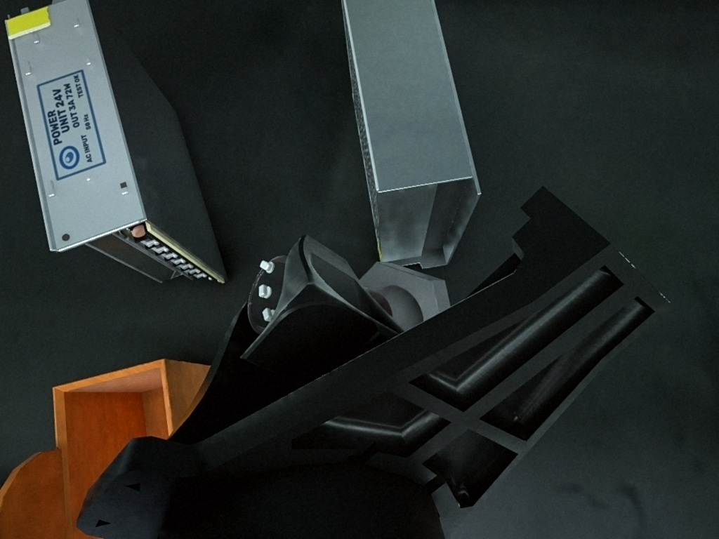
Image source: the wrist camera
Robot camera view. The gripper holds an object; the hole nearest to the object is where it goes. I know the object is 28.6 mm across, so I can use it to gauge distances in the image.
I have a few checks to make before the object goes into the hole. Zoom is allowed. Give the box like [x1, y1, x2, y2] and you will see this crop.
[180, 249, 470, 539]
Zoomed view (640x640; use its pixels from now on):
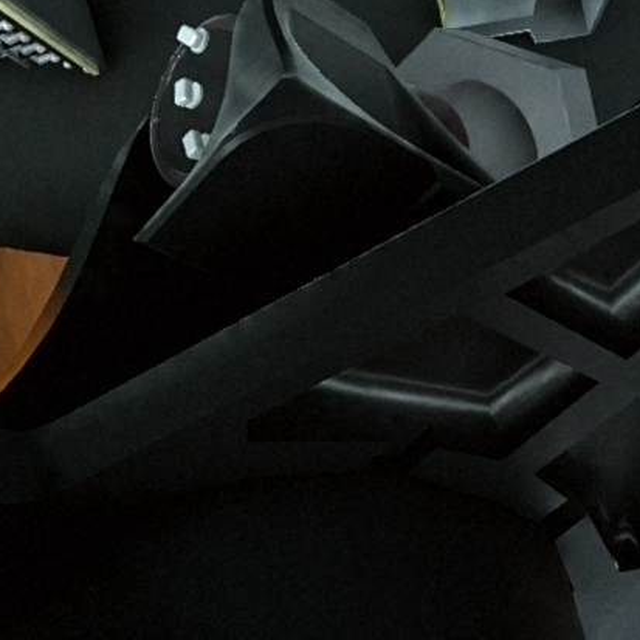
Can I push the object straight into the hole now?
No. Tilt the object's back end 18 degrees toward the bottom of the picture and 12 degrees to the near side, pivoting on its leading end. Shift the object 3.2 mm to the near side. Then slide it straight in.
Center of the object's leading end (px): [413, 167]
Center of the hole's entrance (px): [459, 162]
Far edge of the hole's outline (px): [387, 174]
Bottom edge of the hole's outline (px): [474, 246]
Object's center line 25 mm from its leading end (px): [318, 137]
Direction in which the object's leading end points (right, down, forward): [0.67, 0.30, 0.68]
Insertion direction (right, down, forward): [0.49, 0.03, 0.87]
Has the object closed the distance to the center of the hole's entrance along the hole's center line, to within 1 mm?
No
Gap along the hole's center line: 13.2 mm
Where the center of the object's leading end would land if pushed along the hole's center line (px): [444, 162]
